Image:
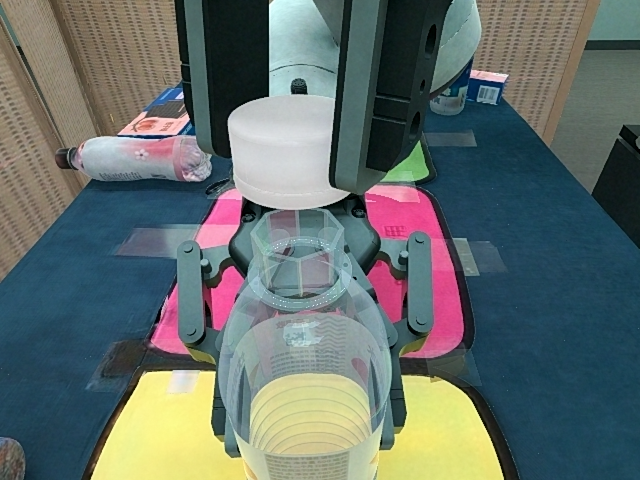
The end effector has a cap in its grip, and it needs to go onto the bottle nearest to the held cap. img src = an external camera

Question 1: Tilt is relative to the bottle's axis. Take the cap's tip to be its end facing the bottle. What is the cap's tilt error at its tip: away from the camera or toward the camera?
The tip is off by 2° toward the camera.

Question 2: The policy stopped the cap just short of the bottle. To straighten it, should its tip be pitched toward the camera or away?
Its tip should be pitched away from the camera.

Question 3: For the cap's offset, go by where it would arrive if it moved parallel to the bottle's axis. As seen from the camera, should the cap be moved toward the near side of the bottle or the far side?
near

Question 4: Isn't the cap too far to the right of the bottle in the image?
Yes

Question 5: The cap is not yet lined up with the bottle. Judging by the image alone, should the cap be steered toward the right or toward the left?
Toward the left
